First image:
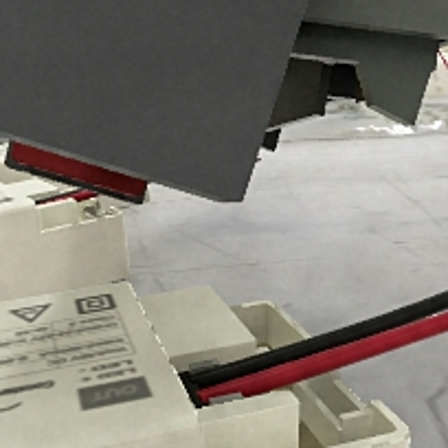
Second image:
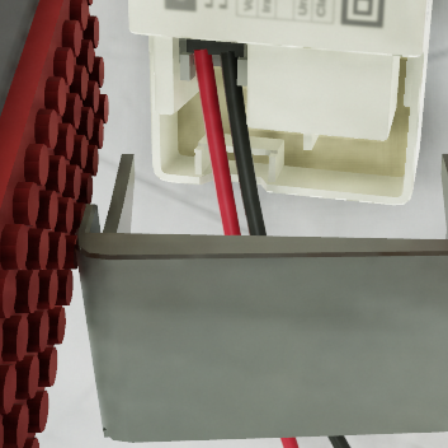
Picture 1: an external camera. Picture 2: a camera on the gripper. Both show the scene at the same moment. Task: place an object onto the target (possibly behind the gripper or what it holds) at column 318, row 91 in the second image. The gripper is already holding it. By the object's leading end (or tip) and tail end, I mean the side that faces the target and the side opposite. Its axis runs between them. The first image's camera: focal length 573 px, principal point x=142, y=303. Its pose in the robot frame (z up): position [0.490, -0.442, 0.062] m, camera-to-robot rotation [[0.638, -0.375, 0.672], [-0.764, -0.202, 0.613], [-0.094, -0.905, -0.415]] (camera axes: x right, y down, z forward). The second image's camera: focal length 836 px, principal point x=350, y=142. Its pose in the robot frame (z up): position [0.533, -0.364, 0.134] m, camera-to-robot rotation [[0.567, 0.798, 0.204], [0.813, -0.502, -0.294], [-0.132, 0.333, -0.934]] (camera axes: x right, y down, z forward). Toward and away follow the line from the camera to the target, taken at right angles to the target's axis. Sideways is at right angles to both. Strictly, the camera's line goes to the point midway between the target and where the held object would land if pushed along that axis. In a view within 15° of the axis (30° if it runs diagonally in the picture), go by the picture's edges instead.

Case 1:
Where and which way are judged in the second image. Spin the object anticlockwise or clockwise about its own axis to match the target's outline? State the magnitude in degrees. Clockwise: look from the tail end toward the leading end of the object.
1° anticlockwise

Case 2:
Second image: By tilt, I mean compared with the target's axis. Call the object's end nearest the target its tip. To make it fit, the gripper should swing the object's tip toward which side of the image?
Right

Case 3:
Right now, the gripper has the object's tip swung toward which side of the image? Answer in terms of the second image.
Left

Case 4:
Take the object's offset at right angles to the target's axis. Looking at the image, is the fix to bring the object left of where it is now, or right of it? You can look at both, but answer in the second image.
The fix is to bring it left.

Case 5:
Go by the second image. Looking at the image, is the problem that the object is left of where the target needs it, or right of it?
It's right of it.

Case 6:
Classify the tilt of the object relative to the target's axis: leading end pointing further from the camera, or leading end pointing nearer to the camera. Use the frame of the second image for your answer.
nearer

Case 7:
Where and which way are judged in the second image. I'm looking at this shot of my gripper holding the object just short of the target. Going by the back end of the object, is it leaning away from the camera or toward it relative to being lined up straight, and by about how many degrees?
Away from the camera, 6°

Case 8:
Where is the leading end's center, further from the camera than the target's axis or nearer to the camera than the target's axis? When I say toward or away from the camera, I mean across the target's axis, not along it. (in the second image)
further

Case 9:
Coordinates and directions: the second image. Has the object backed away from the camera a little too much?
Yes

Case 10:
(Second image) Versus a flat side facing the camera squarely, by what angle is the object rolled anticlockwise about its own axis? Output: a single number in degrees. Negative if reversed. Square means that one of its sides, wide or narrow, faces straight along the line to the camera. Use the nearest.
-3
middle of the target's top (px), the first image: x=188, y=316
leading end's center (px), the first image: x=251, y=140
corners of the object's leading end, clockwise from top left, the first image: x=142, y=146, x=216, y=112, x=415, y=131, x=272, y=156
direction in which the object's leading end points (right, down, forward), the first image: [-0.06, 0.98, 0.17]
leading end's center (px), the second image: x=289, y=234
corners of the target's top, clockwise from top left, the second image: x=246, y=39, x=394, y=50, x=389, y=142, x=246, y=130
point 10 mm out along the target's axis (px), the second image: x=305, y=113
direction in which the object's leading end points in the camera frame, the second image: [-0.08, -0.53, 0.85]
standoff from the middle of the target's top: 23 mm
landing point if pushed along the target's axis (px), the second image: x=322, y=162
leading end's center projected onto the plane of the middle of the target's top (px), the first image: x=254, y=301

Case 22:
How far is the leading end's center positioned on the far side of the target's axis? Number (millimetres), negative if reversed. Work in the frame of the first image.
+4

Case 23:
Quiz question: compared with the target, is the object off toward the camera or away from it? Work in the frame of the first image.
Away from it
